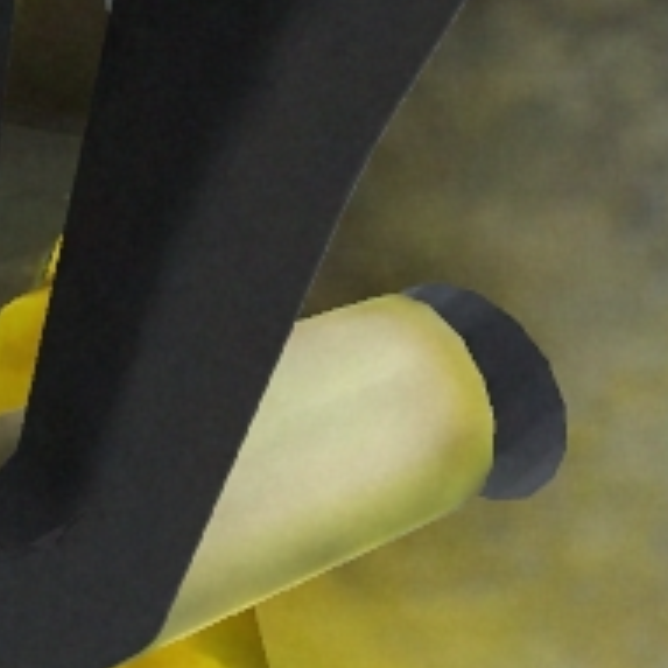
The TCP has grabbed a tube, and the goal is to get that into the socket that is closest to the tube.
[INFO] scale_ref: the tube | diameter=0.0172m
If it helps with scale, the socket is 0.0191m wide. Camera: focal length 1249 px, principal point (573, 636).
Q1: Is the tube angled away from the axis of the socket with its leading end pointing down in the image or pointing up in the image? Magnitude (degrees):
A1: down, 12 deg

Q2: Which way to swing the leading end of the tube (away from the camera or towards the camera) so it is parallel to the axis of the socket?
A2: away

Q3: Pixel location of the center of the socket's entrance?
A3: (466, 397)

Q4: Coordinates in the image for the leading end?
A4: (423, 402)

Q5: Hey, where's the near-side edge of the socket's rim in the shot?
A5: (538, 345)

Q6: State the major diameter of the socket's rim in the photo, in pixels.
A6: 241 px

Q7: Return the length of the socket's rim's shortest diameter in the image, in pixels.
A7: 162 px

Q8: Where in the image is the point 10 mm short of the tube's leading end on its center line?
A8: (322, 441)

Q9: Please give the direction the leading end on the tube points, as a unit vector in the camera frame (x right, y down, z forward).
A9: [0.68, -0.41, 0.61]

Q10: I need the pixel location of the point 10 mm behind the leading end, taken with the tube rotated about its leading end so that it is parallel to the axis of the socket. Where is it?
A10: (342, 462)

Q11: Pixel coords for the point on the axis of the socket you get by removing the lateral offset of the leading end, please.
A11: (436, 419)

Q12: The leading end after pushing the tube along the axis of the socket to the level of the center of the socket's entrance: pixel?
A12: (454, 380)
